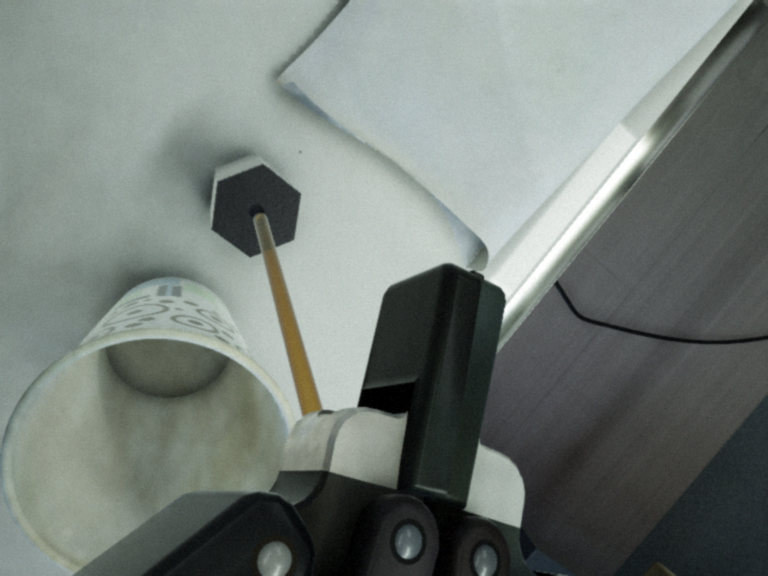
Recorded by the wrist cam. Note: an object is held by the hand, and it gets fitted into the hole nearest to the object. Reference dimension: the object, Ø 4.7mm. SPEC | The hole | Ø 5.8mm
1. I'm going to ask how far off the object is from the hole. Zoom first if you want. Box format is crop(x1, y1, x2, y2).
crop(200, 160, 300, 260)
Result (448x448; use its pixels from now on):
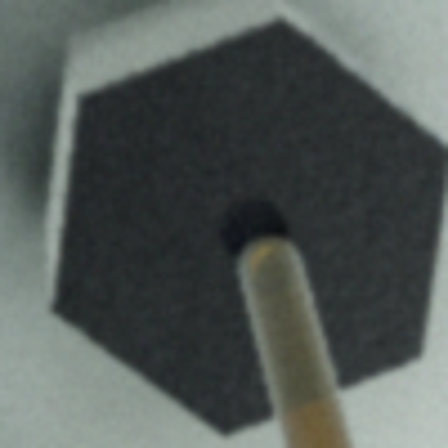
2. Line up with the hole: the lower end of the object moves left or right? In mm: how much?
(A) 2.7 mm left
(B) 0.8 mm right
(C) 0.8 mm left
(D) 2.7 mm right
B
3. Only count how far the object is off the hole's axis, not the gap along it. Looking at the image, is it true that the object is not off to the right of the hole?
Yes
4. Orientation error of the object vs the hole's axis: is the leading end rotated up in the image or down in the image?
Up
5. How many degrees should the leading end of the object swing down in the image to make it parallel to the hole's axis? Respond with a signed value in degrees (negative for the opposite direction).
12
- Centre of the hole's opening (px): (254, 231)
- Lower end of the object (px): (269, 261)
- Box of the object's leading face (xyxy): [238, 233, 299, 289]
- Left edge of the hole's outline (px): (220, 232)
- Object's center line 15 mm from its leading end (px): (289, 336)
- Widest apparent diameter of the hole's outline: 68 px
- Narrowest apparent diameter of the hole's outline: 65 px
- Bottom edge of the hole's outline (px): (256, 264)
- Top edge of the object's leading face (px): (268, 233)
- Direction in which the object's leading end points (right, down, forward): [-0.26, -0.46, 0.85]
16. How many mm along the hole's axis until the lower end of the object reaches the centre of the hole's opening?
Unclear from nearly end-on: roughly 9 to 38 mm. A side view would settle it.
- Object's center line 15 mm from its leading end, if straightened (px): (284, 297)
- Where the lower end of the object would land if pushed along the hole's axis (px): (243, 202)
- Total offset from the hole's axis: 2.7 mm
